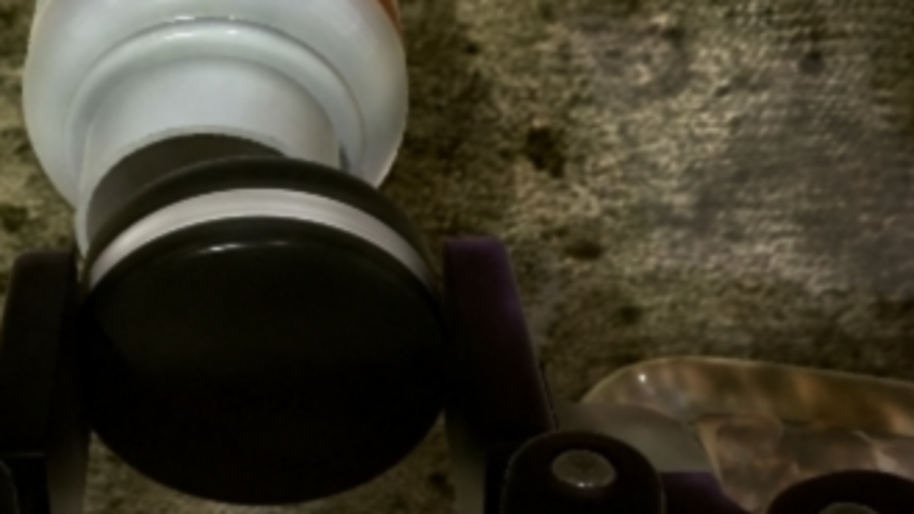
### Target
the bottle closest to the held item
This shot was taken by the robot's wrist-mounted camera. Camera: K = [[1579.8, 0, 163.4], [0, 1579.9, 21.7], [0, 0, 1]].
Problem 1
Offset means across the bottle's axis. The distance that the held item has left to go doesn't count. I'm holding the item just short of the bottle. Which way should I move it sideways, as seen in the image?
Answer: Left.
